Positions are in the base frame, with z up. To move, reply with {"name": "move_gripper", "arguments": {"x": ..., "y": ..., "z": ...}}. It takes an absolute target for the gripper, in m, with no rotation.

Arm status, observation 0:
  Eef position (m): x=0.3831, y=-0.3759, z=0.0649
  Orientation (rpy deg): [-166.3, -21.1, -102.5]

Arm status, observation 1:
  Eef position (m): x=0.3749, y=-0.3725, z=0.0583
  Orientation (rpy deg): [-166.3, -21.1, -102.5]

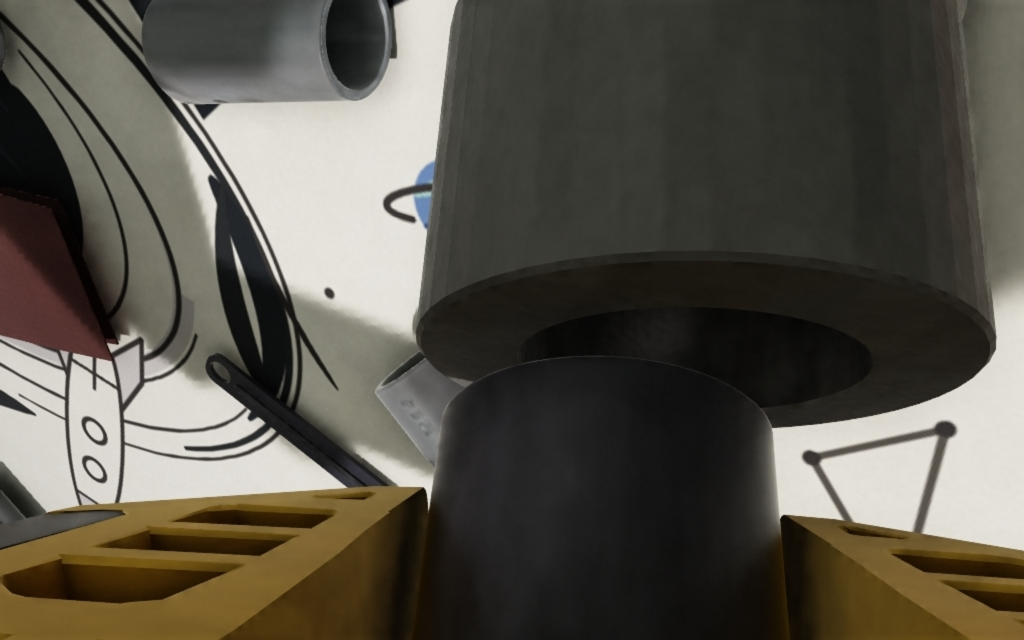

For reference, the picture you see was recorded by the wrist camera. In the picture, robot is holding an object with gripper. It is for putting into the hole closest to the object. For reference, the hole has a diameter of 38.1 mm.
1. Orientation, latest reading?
[-166.3, -21.1, -102.5]
